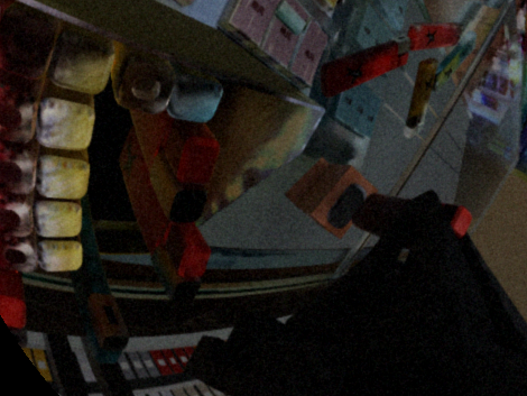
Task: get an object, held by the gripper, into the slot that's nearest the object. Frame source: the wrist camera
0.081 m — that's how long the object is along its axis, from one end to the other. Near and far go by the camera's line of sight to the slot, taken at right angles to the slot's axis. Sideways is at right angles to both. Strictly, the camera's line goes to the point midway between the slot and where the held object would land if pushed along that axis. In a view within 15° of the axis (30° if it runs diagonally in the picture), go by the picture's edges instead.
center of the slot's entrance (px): (347, 205)
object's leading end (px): (365, 210)
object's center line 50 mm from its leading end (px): (412, 223)
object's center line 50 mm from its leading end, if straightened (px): (412, 224)
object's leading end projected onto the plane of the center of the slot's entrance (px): (358, 207)
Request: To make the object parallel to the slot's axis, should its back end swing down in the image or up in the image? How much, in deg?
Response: 0°
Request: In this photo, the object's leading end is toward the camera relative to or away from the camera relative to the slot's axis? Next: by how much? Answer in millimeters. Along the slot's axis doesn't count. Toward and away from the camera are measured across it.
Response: away, 7.4 mm
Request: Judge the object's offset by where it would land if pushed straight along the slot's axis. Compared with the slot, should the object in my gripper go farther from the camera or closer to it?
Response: It should go closer to the camera.
